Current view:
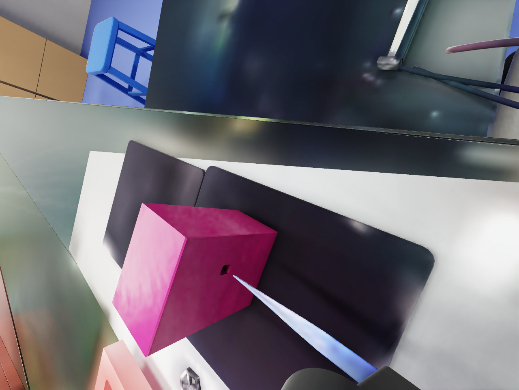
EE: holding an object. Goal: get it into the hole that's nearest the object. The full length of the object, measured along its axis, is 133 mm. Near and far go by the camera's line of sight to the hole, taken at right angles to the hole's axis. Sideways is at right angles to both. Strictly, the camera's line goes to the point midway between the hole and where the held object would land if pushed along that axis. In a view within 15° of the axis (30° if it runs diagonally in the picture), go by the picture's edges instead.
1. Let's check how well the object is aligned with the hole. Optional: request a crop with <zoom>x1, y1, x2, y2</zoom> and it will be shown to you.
<zoom>200, 230, 300, 330</zoom>
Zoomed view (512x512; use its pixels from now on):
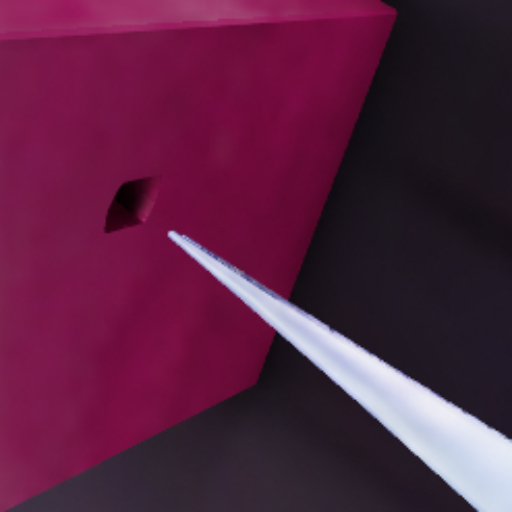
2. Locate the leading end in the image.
(176, 235)
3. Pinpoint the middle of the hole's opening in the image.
(132, 203)
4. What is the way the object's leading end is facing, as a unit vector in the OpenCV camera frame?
[-0.81, -0.42, 0.42]
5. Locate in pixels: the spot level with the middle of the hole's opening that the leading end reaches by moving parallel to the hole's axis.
(112, 184)
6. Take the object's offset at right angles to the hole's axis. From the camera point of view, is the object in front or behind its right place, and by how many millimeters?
In front, 5.5 mm
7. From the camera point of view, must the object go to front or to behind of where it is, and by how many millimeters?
To behind, 5.5 mm
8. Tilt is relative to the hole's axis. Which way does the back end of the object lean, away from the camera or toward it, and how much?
Away from the camera, 10 degrees.
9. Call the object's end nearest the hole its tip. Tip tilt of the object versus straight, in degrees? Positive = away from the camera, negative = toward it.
-10°
